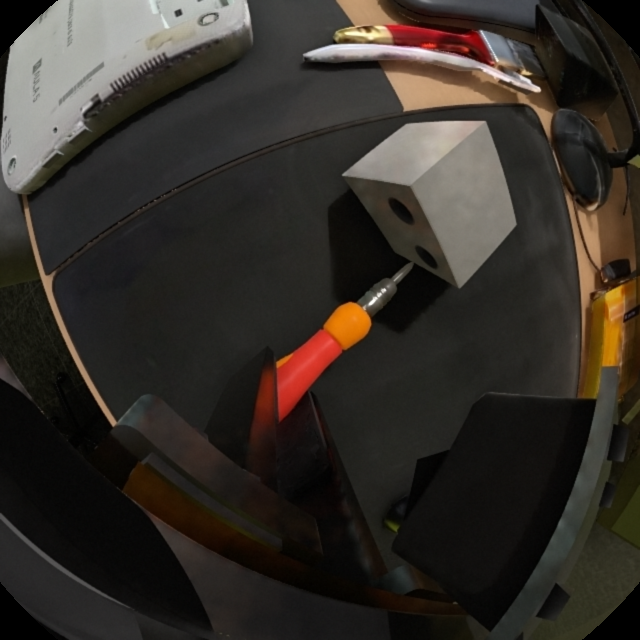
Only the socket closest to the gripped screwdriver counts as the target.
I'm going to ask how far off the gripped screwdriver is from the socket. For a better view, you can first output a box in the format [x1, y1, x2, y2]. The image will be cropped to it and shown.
[360, 210, 480, 330]
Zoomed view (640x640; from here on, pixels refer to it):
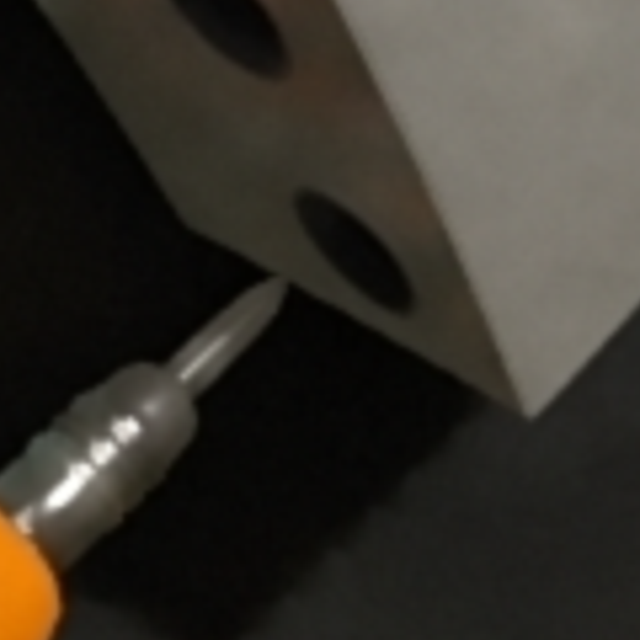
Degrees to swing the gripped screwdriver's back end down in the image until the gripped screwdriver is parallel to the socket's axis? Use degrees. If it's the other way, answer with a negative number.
0
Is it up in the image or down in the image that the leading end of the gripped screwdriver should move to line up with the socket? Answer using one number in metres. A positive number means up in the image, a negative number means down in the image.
-0.0026
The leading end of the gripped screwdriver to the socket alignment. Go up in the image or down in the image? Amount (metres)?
Down, 0.0026 m
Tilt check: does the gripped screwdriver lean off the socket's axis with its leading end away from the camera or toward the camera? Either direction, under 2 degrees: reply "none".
Away
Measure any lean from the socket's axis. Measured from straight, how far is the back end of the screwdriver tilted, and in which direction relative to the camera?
12°, toward the camera
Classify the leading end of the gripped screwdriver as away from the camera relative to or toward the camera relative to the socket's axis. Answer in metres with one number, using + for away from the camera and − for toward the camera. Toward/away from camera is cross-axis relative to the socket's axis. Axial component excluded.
0.0020
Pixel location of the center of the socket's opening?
(354, 253)
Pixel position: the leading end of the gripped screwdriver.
(284, 279)
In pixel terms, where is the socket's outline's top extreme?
(299, 196)
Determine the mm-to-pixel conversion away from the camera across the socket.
3.7
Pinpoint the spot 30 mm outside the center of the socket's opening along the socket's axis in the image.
(114, 488)
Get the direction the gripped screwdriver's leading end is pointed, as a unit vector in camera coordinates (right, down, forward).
[0.73, -0.67, 0.13]
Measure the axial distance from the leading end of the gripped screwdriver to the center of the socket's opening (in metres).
0.0058 m
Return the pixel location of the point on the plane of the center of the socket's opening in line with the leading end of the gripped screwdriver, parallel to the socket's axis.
(328, 236)
